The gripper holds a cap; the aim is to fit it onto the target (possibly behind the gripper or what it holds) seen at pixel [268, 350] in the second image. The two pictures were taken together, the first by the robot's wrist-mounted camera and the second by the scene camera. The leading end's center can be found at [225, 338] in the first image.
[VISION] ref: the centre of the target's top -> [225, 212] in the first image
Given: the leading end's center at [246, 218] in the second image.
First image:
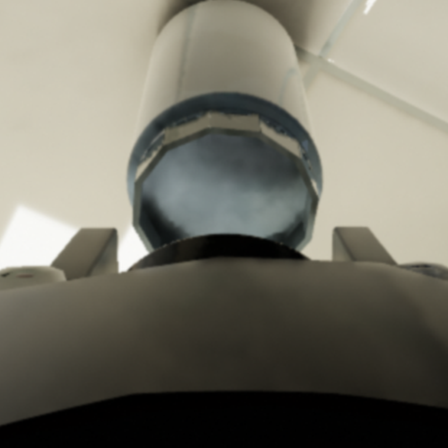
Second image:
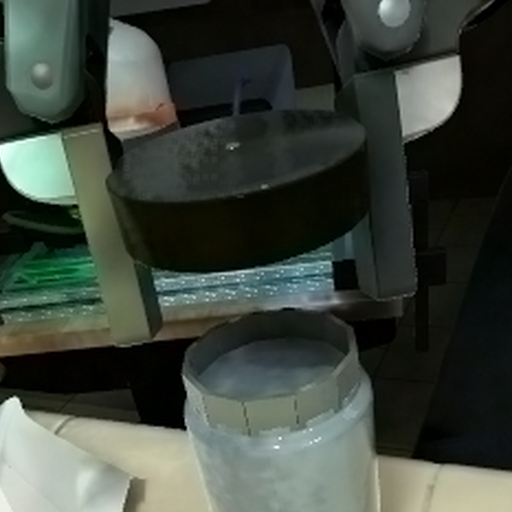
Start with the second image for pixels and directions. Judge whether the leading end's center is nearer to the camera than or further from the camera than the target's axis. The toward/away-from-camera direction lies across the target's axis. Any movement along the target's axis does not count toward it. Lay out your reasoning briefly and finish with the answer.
The second image: leading end at [246, 218], target at [268, 350]
The first image: leading end at [225, 338], target at [225, 212]
Let g be the gap along the axis, d the offset away from the second image's camera, and s the offset to the right in the second image
s ≈ 0.0 mm
In the second image it looks 23.7 mm out along the axis: 0.87 g + 0.5 d = 23.7
In the first image it looks 22.0 mm out along the axis: 0.51 g - 0.86 d + 0.02 s = 22.0
Solving: g = 31.3 mm, d = -7.0 mm
Answer: nearer
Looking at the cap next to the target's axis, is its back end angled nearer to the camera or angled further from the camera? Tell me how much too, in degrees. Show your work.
If it were straight, the cap would be seen about 71° from end-on
It's seen about 70° from end-on
Its back end leans 71 - 70 = 1° nearer to the camera, so its leading end points further from the camera
Answer: nearer, 1°
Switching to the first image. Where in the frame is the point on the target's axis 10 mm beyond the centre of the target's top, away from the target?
[225, 238]
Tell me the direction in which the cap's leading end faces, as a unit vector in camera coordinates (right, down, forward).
[-0.04, -0.48, 0.88]
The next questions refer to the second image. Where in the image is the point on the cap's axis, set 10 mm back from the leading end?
[235, 160]
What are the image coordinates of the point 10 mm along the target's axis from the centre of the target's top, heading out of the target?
[261, 308]
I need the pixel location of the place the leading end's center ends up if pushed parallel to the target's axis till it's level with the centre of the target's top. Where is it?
[271, 367]
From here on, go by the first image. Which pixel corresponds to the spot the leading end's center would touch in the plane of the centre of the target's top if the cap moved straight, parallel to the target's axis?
[224, 241]
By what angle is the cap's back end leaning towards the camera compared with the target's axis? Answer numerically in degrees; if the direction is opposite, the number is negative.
-1
